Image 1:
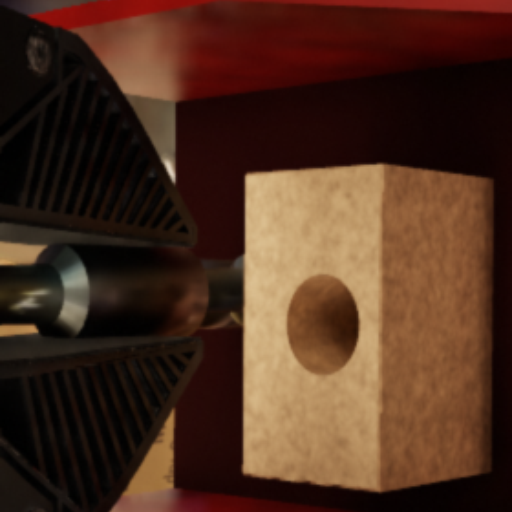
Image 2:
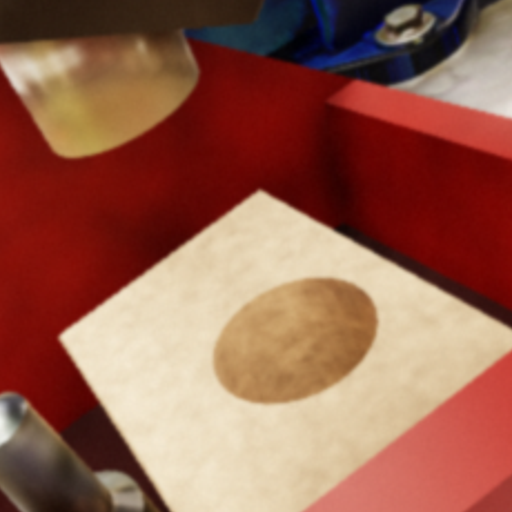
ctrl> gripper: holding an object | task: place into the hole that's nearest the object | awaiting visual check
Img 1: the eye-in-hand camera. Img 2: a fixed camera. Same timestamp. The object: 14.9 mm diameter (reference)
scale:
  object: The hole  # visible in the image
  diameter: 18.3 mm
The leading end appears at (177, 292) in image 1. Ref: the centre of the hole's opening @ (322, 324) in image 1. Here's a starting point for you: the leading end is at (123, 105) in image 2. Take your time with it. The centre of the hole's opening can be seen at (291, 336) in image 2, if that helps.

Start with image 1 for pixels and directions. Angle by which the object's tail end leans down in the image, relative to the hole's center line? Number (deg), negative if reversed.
1
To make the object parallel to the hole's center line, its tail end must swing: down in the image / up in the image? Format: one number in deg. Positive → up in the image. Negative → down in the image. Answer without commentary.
1
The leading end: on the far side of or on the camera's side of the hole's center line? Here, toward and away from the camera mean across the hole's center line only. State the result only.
Far side
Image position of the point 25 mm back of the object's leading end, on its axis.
(37, 294)
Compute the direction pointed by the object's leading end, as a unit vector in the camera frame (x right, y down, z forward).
[0.54, -0.01, 0.84]
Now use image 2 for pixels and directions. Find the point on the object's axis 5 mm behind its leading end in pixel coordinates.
(96, 56)
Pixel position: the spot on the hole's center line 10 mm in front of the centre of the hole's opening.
(257, 269)
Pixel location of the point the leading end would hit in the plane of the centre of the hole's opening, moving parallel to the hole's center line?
(245, 328)
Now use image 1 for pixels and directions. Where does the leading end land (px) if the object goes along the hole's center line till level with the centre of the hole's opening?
(311, 293)
